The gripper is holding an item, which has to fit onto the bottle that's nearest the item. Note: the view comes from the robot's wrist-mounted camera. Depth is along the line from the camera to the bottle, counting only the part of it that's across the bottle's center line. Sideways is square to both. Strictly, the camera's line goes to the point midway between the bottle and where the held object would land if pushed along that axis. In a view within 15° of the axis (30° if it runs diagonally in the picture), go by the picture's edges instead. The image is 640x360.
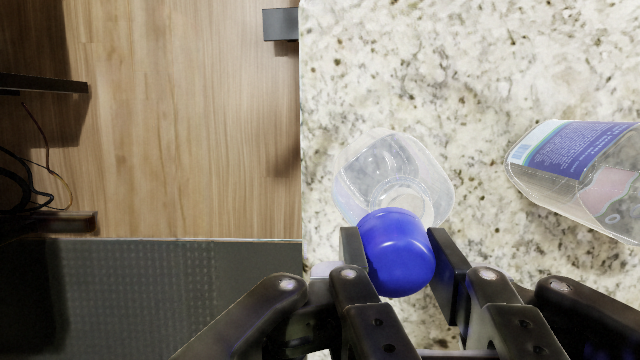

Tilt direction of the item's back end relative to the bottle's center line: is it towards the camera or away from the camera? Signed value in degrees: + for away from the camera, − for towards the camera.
19.2
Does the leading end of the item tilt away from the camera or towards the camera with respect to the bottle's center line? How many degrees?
Towards, 19.2°
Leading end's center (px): [388, 236]
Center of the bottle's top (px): [407, 216]
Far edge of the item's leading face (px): [403, 261]
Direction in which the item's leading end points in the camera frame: [-0.01, -0.48, 0.87]
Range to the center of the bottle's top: 19.6 cm
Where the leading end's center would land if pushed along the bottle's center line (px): [383, 223]
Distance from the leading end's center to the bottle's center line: 12 mm
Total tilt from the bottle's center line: 20.2°
